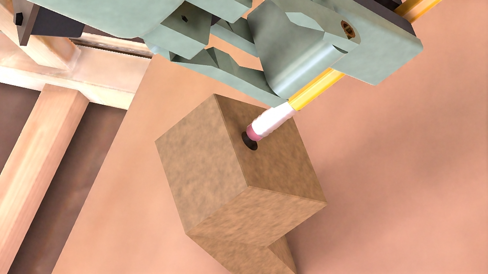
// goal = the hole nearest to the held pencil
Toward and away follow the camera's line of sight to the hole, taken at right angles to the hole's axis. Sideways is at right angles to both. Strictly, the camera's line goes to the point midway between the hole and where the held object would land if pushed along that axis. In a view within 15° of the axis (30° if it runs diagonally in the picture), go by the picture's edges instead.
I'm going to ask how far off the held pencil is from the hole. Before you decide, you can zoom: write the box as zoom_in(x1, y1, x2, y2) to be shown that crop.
zoom_in(200, 80, 300, 180)
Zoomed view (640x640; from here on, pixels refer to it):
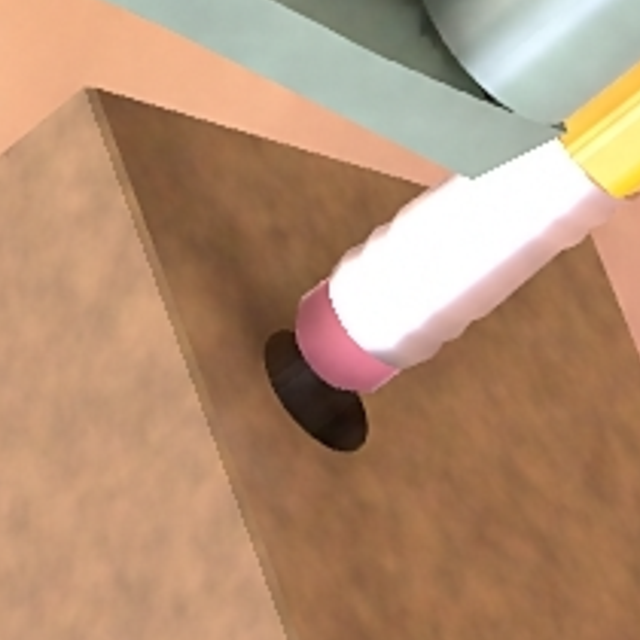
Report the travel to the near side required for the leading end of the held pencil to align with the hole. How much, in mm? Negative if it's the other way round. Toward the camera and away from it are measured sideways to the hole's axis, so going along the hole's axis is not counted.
-1.0
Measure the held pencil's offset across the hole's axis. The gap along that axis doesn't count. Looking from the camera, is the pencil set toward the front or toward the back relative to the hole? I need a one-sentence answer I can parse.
It is set toward the front.
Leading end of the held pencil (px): [325, 353]
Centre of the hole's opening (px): [316, 391]
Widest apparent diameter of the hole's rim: 144 px
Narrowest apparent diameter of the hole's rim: 70 px
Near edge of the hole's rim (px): [288, 412]
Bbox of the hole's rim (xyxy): [263, 330, 367, 452]
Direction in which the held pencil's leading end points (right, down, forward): [-0.69, 0.54, 0.48]
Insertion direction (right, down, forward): [-0.69, 0.53, 0.49]
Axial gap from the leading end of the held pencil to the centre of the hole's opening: 2.5 mm
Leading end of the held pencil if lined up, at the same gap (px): [346, 367]
